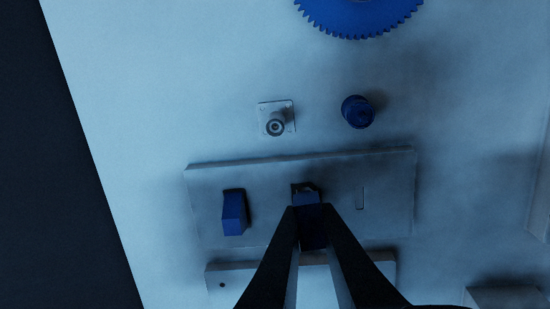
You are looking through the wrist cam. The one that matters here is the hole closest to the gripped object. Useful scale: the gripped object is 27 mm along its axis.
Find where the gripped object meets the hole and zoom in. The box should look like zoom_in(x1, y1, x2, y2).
zoom_in(250, 140, 370, 260)
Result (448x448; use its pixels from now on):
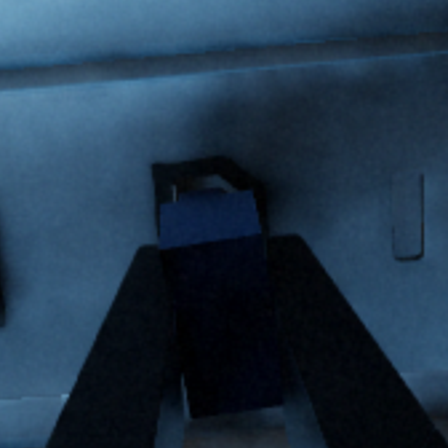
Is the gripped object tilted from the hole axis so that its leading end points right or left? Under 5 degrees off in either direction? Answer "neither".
neither
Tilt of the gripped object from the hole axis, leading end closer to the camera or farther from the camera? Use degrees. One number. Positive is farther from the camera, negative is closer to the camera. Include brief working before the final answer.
If it were straight, the gripped object would be seen about 31° from end-on
It's seen about 20° from end-on
Its tail end leans 31 - 20 = 11° closer to the camera, so its leading end points farther from the camera
Answer: 11
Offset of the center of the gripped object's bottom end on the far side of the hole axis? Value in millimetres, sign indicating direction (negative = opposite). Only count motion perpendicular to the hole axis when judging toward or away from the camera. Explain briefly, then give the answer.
Leading end at [216, 246], hole at [213, 235]
Gap along the axis ≈ 4.7 mm
Pushed straight in, it lands at [215, 228]
Its miss has a component of 6.1 px closer to the camera
Scale that way ≈ 6.28 px/mm
Offset = 6.1 / 6.28 = 1.0 mm
Answer: -1.0
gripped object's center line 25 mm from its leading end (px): [224, 321]
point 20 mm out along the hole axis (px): [221, 316]
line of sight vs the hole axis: 30 degrees
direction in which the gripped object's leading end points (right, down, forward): [0.06, -0.19, 0.98]
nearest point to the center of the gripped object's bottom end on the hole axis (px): [214, 252]
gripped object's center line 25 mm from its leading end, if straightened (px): [228, 357]
